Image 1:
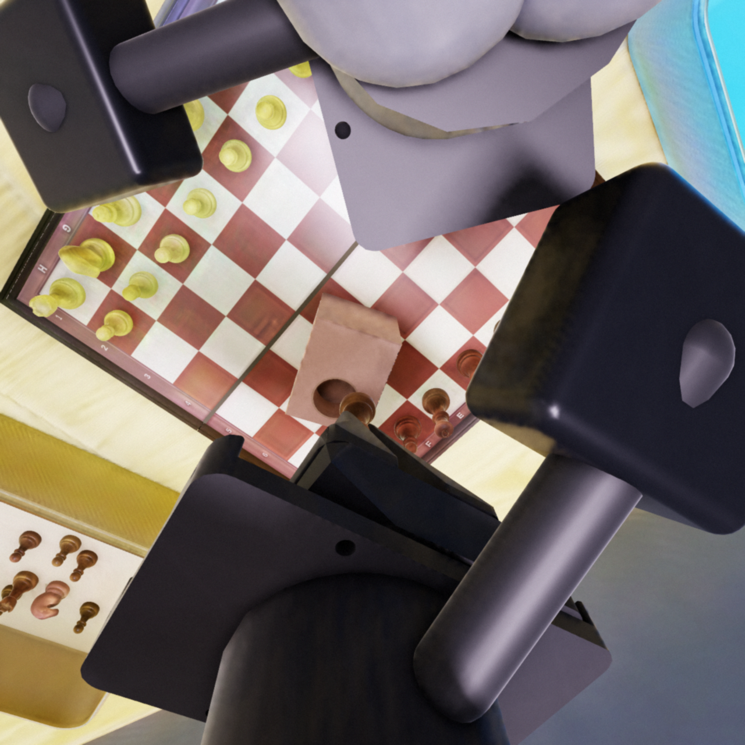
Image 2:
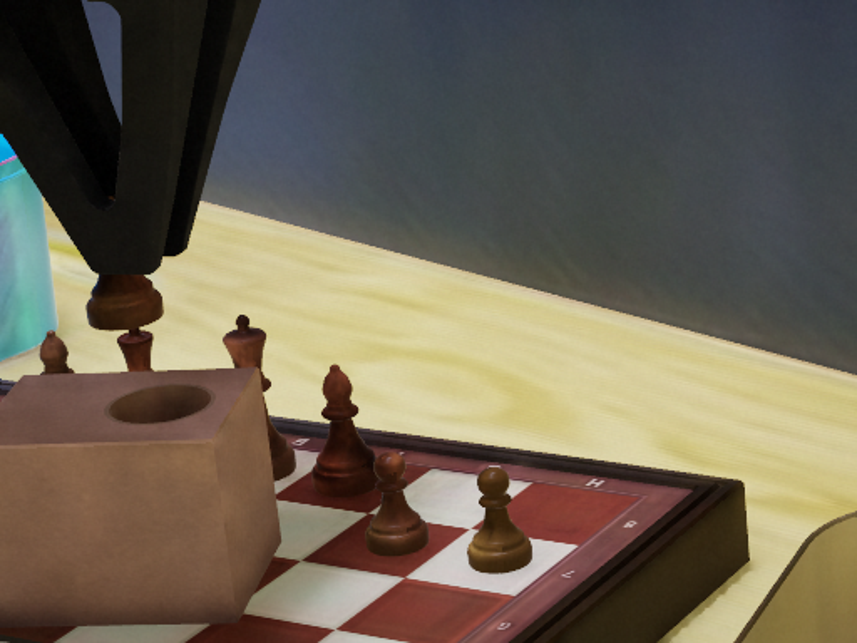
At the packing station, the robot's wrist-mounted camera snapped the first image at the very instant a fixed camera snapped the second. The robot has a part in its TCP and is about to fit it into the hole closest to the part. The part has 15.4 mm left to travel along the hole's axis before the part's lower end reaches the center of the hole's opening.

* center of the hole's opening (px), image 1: (335, 398)
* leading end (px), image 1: (357, 407)
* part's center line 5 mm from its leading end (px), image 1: (357, 413)
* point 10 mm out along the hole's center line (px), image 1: (334, 409)
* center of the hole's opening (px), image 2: (160, 404)
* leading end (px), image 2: (126, 318)
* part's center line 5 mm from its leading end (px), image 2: (122, 295)
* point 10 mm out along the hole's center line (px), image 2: (153, 357)
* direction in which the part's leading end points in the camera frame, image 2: [0.11, 0.94, 0.31]
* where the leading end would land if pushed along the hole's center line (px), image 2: (136, 389)
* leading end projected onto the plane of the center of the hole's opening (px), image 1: (357, 391)
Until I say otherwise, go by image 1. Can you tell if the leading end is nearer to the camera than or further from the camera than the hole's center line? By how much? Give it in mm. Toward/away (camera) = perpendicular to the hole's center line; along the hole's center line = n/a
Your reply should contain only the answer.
5 mm nearer
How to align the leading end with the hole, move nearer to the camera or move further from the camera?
further
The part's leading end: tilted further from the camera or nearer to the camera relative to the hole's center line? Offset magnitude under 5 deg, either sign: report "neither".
neither
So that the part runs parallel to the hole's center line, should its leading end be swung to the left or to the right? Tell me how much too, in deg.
1.1 deg right
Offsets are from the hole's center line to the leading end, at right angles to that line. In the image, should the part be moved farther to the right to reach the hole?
No
